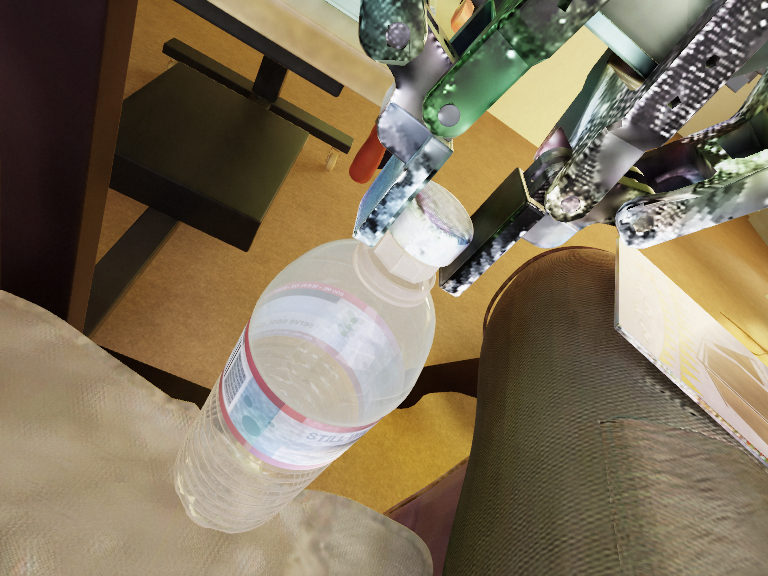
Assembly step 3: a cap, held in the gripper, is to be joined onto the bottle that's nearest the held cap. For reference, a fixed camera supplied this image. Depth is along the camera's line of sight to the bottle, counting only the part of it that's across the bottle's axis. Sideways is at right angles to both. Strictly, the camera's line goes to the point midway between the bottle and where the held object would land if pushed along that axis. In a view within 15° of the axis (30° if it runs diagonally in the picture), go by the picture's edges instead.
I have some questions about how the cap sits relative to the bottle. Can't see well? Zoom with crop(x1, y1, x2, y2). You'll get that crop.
crop(340, 170, 460, 290)
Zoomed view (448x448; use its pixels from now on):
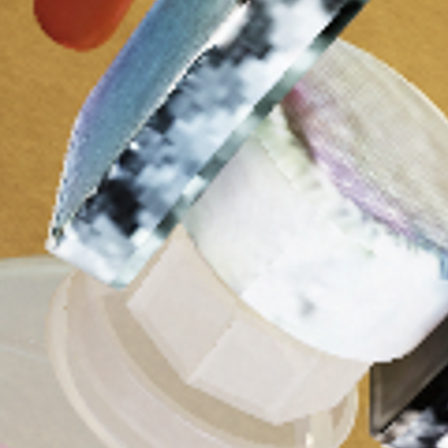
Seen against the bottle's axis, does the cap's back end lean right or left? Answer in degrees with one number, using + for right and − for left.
4
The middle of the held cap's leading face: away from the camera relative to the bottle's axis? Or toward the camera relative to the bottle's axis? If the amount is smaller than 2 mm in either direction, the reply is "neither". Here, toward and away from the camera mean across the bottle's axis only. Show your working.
Lower end at (297, 231), bottle at (283, 263)
Gap along the axis ≈ 1.7 mm
Pushed straight on, it lands at (286, 245)
Its miss has a component of 16.1 px away from the camera
Scale that way ≈ 6.32 px/mm
Offset = 16.1 / 6.32 = 2.5 mm
Answer: away
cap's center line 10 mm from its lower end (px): (373, 149)
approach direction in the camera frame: [-0.49, 0.62, 0.61]
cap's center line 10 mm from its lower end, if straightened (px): (366, 143)
